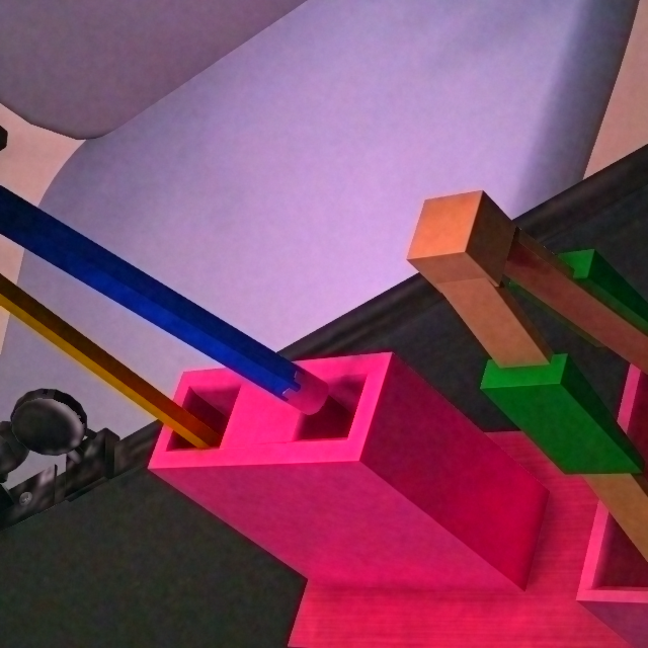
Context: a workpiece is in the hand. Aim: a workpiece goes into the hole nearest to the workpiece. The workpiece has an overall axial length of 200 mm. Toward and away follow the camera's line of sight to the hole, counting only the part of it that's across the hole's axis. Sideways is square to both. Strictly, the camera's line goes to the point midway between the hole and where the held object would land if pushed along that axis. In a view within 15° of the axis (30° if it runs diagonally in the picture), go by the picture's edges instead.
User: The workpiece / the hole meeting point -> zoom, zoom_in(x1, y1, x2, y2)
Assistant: zoom_in(200, 310, 390, 500)
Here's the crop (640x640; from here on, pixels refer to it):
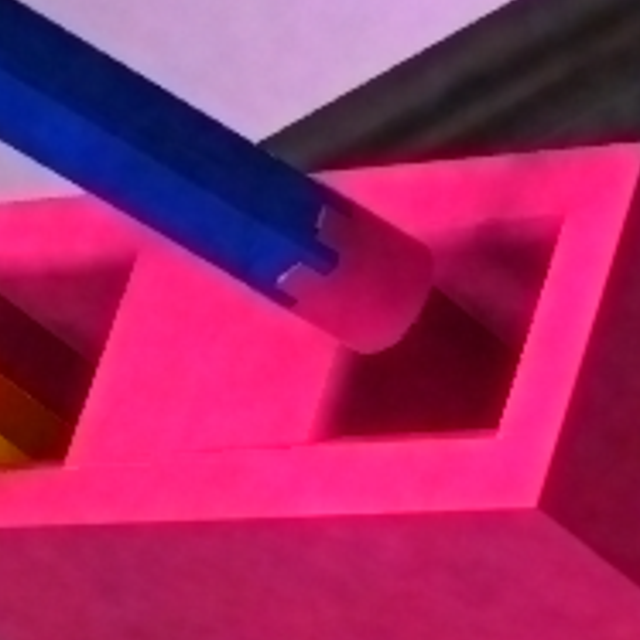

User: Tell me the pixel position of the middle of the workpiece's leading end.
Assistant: (397, 301)

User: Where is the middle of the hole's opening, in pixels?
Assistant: (434, 330)

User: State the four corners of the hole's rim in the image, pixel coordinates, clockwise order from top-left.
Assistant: (379, 234), (560, 219), (492, 431), (310, 440)

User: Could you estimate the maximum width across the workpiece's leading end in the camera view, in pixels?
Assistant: 128 px

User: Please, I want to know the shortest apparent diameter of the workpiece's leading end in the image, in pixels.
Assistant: 68 px

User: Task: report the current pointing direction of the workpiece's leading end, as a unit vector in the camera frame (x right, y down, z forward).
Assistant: [0.72, 0.46, 0.52]

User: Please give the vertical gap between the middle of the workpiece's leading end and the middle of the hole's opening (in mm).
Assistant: 5.1 mm

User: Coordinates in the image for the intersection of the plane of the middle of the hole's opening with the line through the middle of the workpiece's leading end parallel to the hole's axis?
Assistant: (434, 331)

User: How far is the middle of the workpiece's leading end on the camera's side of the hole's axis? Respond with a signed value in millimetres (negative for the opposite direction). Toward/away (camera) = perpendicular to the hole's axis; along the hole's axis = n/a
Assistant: 0.0

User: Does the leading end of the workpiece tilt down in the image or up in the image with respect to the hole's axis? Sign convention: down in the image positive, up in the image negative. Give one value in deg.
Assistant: -7

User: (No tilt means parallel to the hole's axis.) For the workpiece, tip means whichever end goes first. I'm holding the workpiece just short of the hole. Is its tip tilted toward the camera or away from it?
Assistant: Toward the camera.

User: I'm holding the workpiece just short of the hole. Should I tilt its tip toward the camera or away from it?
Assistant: Away from the camera.
